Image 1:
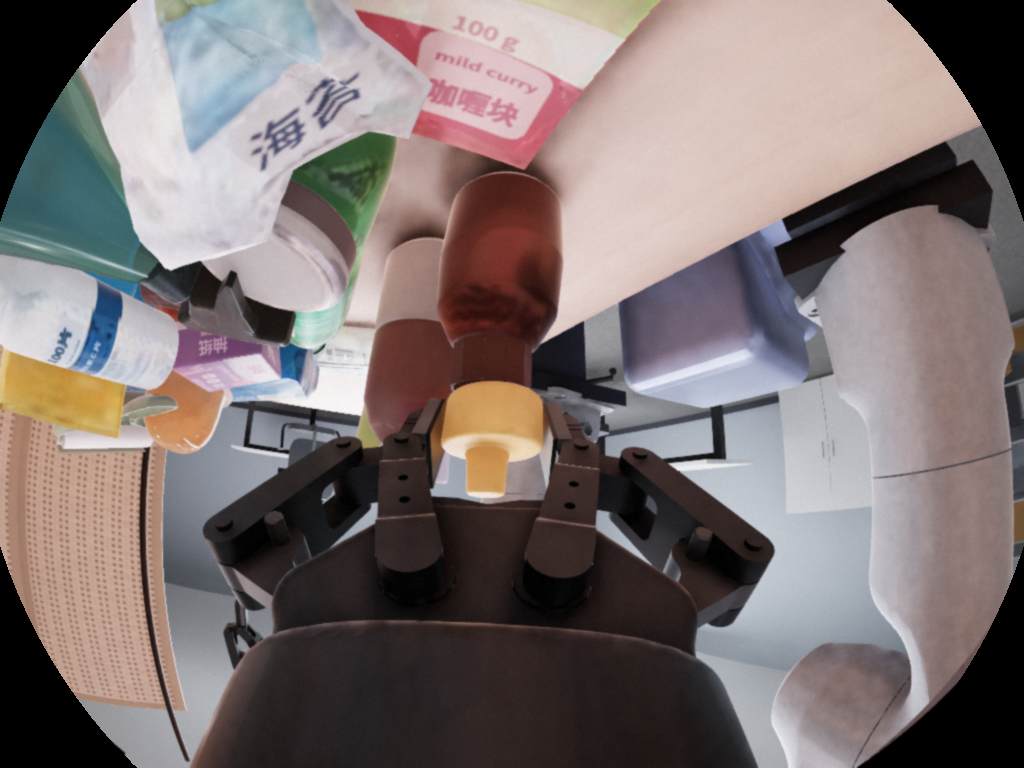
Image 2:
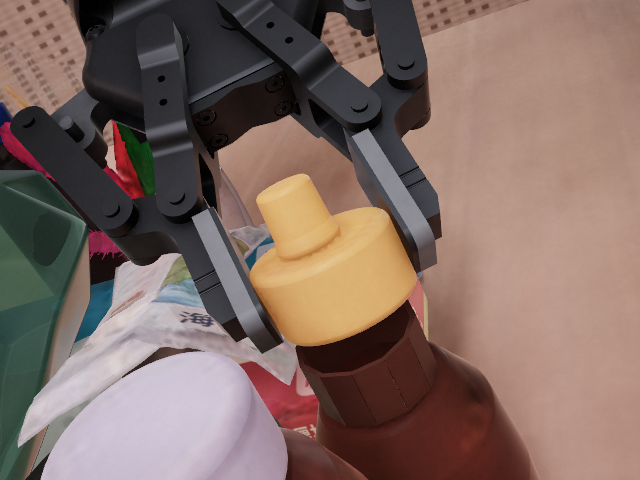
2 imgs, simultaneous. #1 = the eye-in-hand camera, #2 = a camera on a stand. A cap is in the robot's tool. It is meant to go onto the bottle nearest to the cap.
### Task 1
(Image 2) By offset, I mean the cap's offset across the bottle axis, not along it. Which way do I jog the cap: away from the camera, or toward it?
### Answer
toward
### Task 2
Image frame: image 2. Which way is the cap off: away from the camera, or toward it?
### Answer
away
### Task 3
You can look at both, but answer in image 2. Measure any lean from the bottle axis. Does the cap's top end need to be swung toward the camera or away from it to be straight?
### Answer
The top end needs to be swung toward the camera.
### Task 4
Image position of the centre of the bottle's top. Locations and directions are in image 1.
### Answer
x=490, y=390
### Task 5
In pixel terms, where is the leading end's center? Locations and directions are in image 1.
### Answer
x=495, y=401
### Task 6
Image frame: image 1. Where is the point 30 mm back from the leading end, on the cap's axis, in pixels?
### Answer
x=492, y=471
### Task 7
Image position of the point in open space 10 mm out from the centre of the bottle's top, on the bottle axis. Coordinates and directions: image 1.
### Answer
x=489, y=412
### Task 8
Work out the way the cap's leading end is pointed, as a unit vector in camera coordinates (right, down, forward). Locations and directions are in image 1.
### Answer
[0.01, -0.89, 0.46]
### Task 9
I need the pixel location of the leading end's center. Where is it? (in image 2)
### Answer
x=350, y=306
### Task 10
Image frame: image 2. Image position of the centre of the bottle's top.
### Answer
x=354, y=331
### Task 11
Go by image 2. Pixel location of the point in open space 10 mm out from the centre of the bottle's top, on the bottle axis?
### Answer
x=340, y=303
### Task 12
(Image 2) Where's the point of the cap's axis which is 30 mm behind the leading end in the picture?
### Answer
x=304, y=210
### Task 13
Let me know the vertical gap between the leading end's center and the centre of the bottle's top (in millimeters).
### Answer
5.7 mm
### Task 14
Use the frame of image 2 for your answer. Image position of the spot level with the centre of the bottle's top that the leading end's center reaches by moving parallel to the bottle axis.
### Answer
x=358, y=322
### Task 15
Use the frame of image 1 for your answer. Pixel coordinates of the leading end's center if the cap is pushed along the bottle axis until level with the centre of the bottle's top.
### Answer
x=495, y=388
